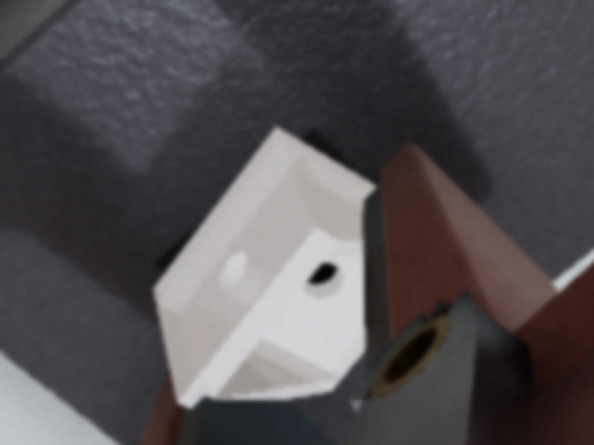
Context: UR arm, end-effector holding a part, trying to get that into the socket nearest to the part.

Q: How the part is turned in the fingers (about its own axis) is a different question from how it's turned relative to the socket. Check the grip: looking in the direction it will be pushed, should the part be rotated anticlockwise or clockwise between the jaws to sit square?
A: It should be rotated clockwise between the jaws.
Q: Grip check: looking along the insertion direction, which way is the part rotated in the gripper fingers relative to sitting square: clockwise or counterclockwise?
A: Counterclockwise
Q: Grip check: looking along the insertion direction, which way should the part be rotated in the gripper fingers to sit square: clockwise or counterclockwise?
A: Clockwise
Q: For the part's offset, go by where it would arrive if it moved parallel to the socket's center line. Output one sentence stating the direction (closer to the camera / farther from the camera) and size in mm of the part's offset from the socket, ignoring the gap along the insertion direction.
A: The part is 3.5 mm closer to the camera.
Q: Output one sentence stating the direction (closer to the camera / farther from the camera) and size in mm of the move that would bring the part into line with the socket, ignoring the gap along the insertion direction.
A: Move it 3.5 mm farther from the camera.
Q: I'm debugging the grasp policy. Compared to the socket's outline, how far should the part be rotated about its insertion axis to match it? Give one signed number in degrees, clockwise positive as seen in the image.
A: 13°
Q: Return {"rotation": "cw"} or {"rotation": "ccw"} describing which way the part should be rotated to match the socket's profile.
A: {"rotation": "cw"}
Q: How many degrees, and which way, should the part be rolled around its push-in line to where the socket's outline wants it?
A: 13° clockwise.
